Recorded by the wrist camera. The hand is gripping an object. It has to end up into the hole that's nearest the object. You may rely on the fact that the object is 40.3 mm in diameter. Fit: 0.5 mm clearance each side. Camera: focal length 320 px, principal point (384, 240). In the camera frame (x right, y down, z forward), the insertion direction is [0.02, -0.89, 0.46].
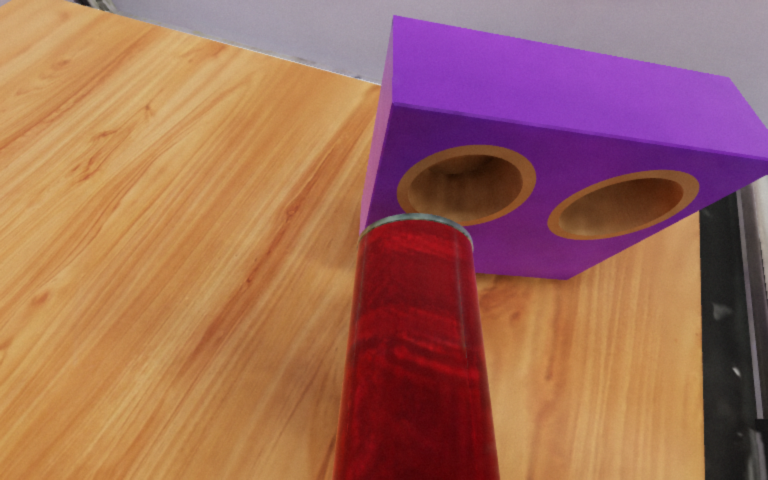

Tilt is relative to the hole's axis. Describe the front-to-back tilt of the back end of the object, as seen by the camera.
Leaning toward the camera
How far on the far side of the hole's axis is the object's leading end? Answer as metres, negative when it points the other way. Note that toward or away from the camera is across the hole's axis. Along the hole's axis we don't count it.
0.0004
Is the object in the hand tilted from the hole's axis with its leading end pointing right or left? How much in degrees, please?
right, 1°
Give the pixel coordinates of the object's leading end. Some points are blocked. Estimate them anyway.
(414, 248)
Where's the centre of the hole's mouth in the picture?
(463, 193)
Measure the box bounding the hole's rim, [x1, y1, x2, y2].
[408, 154, 522, 221]
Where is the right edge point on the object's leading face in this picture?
(472, 244)
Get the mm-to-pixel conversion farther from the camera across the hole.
1.6
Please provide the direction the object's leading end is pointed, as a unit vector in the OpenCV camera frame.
[0.05, -0.83, 0.56]
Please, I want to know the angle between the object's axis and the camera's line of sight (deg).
57°
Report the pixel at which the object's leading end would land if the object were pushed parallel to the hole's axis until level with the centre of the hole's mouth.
(412, 198)
